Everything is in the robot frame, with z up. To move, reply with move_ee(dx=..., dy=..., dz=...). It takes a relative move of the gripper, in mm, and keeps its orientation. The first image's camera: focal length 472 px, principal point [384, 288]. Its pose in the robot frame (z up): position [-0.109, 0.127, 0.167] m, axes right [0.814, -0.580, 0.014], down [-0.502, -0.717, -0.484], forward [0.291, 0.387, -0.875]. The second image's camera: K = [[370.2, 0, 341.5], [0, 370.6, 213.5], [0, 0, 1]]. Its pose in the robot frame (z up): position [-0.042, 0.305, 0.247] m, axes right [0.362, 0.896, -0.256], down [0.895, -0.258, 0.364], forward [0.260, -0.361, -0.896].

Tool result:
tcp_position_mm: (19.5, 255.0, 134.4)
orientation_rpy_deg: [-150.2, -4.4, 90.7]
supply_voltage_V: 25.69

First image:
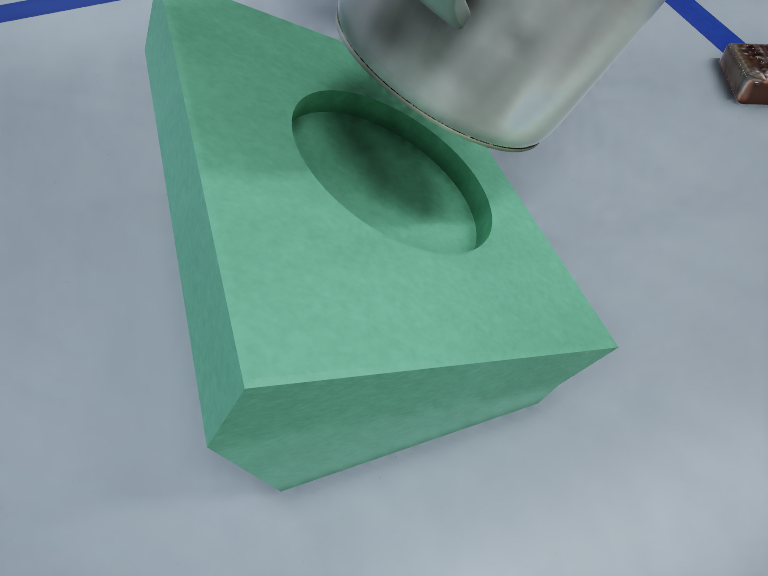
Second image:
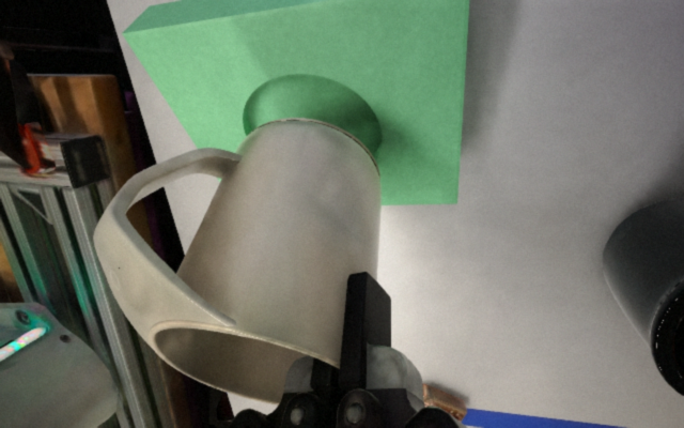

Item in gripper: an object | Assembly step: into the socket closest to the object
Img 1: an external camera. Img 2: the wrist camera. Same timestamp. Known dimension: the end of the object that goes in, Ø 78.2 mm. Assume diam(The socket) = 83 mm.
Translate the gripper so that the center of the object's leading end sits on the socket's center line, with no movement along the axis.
move_ee(dx=-0.2, dy=-5.5, dz=-0.6)
